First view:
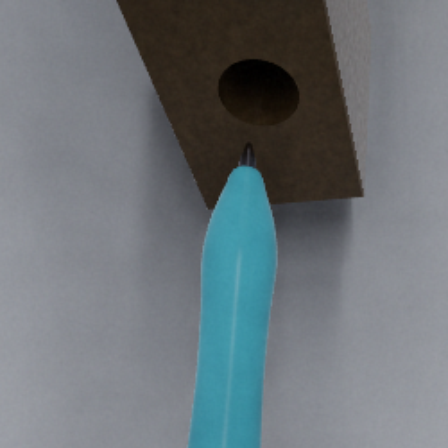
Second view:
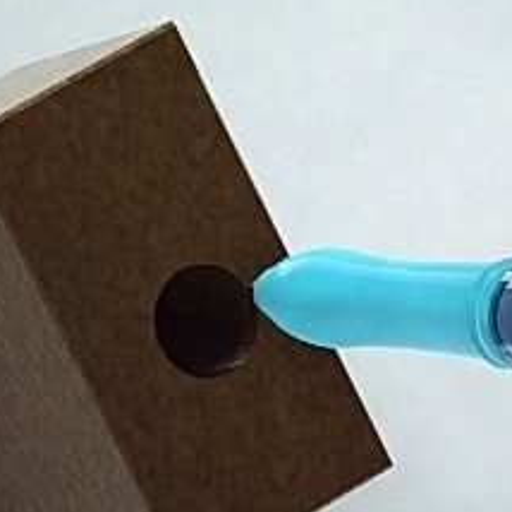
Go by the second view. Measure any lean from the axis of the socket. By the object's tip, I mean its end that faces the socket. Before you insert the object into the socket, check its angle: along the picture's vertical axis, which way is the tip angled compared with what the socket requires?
Up
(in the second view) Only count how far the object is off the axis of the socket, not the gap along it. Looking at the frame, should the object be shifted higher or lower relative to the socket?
Lower
